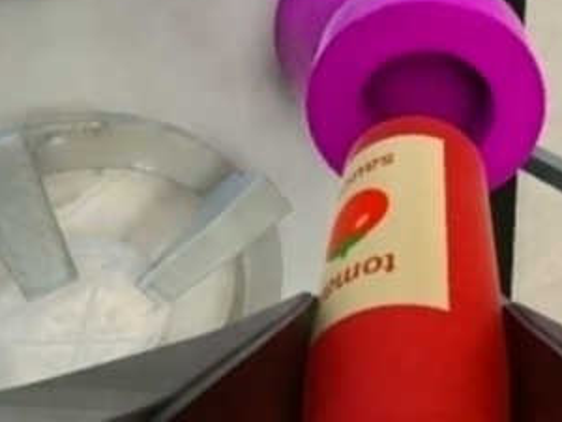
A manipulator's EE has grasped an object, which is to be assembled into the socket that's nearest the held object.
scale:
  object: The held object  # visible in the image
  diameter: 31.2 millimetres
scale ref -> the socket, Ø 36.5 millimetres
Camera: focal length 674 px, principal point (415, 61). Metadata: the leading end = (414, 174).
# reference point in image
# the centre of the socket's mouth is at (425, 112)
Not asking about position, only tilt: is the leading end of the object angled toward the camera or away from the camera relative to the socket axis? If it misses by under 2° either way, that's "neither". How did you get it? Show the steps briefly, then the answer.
If it were straight, the object would be seen about 35° from end-on
It's seen about 35° from end-on
Its tail end leans 35 - 35 = 0°
=> neither
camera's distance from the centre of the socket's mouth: 17.8 cm
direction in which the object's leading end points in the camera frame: [0.02, -0.43, 0.90]
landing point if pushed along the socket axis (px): (414, 107)
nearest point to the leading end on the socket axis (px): (427, 180)
